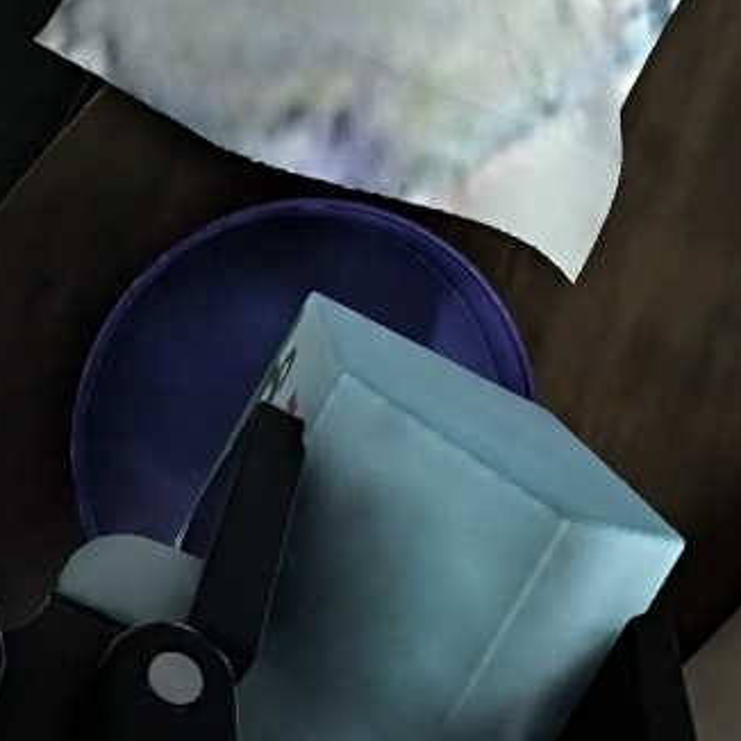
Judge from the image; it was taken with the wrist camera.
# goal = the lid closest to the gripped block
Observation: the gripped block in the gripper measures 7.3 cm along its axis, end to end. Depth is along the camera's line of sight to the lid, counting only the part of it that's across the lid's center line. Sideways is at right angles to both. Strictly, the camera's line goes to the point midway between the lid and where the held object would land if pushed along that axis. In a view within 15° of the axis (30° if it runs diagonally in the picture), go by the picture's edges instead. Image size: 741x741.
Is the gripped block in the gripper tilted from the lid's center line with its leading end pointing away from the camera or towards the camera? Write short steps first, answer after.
Leading end at (364, 475)
50 mm back along its center line: (400, 610)
If it were straight, that would be at (496, 533)
The difference has a component of 54.1 px towards the camera
At about 7.04 px/mm, that's 54.1 / 7.04 = 7.7 mm
Its tail end leans asin(7.7 / 50) = 9° that way, so its leading end points away from the camera
=> Away

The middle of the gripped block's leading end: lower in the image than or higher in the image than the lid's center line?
Lower

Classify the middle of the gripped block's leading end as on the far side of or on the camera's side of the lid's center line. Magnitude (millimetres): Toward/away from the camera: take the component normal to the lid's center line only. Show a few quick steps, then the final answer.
Leading end at (364, 475), lid at (325, 440)
Gap along the axis ≈ 17.3 mm
Pushed straight in, it lands at (333, 462)
Its miss has a component of 15.4 px away from the camera
Scale that way ≈ 4.9 px/mm
Offset = 15.4 / 4.9 = 3.1 mm
=> 3.1 mm to the far side

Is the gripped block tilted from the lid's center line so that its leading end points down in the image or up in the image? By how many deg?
16° up

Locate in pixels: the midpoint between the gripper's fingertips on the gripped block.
(429, 537)

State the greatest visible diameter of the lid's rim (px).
479

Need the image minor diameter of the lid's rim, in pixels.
445
